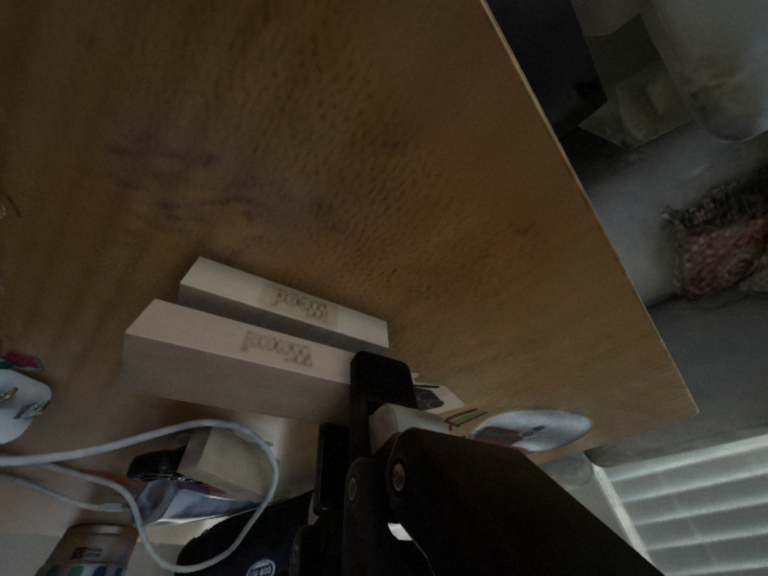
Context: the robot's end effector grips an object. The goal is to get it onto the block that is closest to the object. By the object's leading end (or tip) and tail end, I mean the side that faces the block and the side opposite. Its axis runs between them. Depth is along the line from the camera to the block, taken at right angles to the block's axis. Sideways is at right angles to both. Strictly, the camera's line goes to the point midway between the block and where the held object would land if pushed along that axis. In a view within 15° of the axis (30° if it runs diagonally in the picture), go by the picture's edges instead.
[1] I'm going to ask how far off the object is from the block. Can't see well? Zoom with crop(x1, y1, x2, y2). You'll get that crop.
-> crop(40, 110, 500, 570)
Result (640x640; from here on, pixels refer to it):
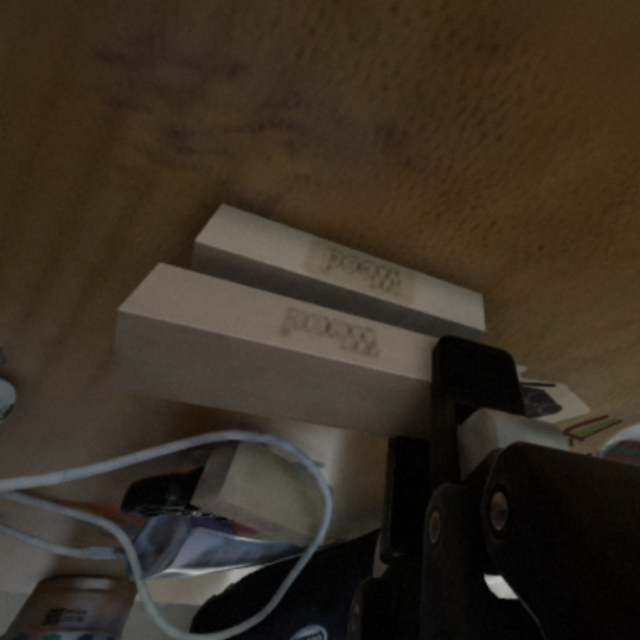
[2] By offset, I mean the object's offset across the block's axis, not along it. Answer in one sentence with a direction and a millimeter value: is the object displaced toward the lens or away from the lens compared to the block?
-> It is displaced 1 mm away from the lens.
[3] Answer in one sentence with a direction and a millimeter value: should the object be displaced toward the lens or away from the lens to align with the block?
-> It should be displaced 1 mm toward the lens.
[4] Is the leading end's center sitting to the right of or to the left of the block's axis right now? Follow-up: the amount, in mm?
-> Left, 3 mm
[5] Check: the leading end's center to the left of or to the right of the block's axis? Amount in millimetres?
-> Left, 3 mm
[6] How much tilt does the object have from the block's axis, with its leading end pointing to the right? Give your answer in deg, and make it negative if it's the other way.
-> -1
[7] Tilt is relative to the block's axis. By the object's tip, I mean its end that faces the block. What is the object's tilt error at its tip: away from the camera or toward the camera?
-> The tip is off by 8° away from the camera.
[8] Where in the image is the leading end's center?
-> [323, 343]
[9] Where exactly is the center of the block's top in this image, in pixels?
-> [344, 319]
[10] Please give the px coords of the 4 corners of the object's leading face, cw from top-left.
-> [159, 261], [474, 347], [437, 399], [147, 337]
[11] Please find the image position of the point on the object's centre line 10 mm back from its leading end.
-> [315, 375]
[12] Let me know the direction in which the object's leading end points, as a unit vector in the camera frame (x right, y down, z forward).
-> [-0.12, -0.56, 0.82]
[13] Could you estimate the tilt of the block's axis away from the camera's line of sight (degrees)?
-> 52°
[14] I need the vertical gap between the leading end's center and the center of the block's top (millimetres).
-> 7 mm
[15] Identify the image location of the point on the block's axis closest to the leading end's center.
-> [338, 342]
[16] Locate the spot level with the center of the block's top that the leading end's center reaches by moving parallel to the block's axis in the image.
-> [330, 320]
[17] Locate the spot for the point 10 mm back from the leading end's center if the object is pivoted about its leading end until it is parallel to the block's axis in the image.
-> [313, 378]
